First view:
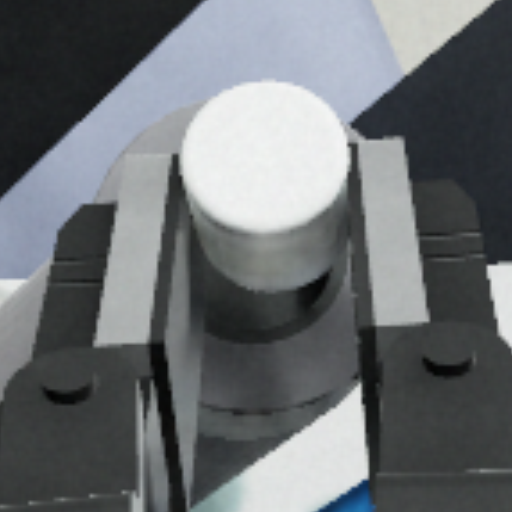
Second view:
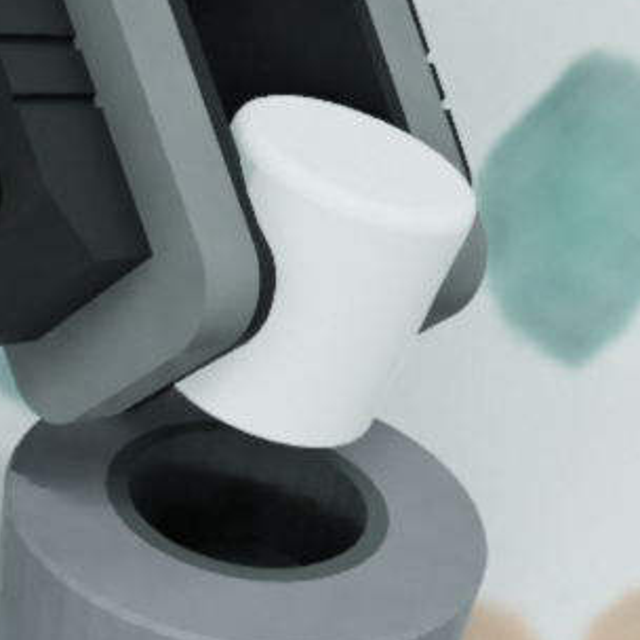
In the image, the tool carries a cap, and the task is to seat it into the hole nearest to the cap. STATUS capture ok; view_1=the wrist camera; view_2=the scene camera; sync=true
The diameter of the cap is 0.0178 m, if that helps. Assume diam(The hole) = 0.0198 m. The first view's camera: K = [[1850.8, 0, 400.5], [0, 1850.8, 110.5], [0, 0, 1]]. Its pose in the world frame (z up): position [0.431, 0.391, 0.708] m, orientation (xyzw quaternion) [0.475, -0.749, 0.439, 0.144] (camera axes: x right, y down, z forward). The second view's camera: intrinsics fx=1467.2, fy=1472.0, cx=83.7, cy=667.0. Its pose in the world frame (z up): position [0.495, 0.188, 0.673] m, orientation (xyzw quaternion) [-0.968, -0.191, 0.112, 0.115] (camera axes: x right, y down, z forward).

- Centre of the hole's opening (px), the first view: (252, 248)
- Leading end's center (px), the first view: (274, 219)
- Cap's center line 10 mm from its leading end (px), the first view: (268, 184)
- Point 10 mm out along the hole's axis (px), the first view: (258, 227)
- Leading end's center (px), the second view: (261, 378)
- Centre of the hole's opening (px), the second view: (247, 495)
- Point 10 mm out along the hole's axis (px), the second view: (270, 387)
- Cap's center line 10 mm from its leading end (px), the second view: (313, 261)
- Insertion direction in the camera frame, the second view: [-0.10, 0.76, 0.64]
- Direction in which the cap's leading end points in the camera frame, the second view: [-0.29, 0.71, 0.64]
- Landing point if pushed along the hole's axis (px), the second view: (235, 504)
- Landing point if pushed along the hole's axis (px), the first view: (266, 244)

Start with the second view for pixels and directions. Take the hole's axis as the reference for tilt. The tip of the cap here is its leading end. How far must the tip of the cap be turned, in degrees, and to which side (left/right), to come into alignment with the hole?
11 degrees, right

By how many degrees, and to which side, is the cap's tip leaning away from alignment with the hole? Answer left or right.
11 degrees, left

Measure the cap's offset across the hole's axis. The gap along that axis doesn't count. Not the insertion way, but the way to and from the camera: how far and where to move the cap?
1.6 mm farther from the camera

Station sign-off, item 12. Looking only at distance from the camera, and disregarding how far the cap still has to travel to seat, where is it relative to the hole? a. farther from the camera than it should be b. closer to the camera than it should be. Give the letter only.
b

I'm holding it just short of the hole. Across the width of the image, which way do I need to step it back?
To the right.

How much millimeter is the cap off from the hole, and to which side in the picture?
0.8 mm to the left
